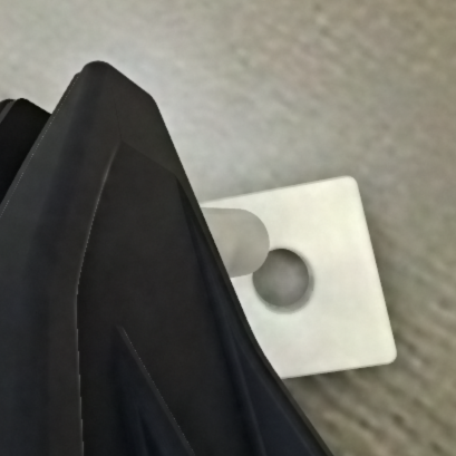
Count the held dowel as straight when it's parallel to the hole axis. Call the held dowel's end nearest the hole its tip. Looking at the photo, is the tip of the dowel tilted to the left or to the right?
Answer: To the right.
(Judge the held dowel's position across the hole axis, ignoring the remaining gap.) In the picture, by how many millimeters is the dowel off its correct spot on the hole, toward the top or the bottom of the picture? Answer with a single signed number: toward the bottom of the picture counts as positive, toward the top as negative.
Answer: -5.8 mm
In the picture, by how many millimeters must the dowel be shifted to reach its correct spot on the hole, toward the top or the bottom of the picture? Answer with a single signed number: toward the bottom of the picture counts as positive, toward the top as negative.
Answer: +5.8 mm
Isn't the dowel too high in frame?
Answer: Yes
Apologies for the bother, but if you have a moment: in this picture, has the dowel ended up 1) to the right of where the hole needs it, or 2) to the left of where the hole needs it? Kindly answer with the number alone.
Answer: 2
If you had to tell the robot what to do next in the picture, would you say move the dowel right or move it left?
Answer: I'd say move it right.
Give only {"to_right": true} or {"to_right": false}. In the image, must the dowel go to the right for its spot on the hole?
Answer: {"to_right": true}
